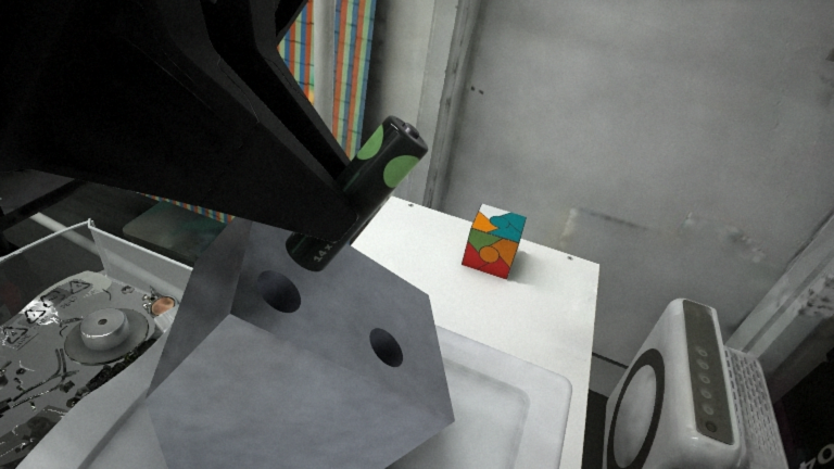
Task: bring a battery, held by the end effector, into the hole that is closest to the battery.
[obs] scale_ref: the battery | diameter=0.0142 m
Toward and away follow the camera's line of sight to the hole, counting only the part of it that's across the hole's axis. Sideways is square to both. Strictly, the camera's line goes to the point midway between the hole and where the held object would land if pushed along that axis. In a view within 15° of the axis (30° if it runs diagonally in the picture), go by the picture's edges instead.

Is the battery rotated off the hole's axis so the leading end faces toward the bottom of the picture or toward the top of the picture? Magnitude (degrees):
Down, 4°
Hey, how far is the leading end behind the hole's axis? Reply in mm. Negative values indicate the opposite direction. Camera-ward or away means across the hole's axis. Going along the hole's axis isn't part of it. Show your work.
Leading end at [304, 255], hole at [279, 291]
Gap along the axis ≈ 8.5 mm
Pushed straight in, it lands at [287, 272]
Its miss has a component of 19.4 px away from the viewer
Scale that way ≈ 2.04 px/mm
Offset = 19.4 / 2.04 = 9.5 mm
Answer: 9.5
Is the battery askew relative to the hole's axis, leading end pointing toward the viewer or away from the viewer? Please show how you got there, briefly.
Leading end at [304, 255]
50 mm back along its center line: [411, 130]
If it were straight, that would be at [419, 140]
The difference has a component of 1.6 px away from the viewer
At about 0.88 px/mm, that's 1.6 / 0.88 = 1.8 mm
Its rear end leans asin(1.8 / 50) = 2° that way, so its leading end points toward the viewer
Answer: Toward
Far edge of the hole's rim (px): [290, 280]
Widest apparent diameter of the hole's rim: 52 px
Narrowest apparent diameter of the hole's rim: 32 px
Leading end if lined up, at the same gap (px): [297, 273]
